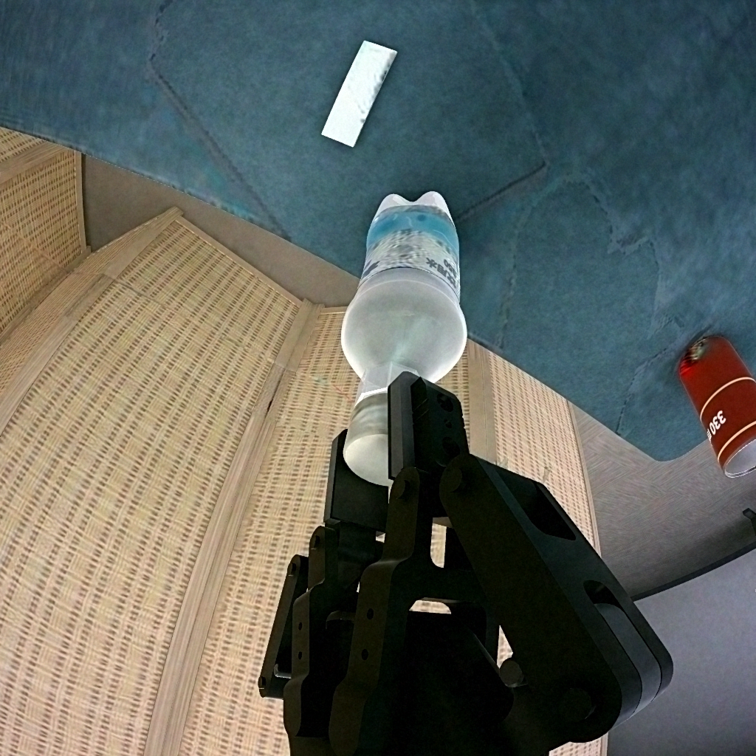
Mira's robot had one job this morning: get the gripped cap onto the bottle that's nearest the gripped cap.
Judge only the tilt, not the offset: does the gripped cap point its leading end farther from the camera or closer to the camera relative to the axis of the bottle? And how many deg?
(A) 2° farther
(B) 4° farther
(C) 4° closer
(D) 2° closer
B
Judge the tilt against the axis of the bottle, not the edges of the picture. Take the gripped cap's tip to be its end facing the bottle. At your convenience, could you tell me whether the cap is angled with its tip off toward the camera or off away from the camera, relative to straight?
Away
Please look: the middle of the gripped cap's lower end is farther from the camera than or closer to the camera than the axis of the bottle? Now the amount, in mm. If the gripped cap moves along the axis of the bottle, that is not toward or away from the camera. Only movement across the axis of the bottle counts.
1 mm farther
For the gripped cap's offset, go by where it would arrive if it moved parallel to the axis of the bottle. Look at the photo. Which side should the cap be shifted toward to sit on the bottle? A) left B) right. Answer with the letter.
A
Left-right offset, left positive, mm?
-3 mm
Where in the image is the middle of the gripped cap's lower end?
(393, 425)
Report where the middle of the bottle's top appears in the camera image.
(388, 412)
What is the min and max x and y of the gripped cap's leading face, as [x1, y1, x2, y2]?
[350, 392, 437, 452]
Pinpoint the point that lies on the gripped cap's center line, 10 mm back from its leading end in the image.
(390, 446)
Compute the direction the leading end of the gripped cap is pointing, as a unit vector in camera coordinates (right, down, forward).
[0.14, -0.65, 0.75]
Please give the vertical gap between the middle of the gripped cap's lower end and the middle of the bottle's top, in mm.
5
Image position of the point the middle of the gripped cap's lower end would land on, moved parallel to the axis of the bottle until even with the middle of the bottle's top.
(395, 414)
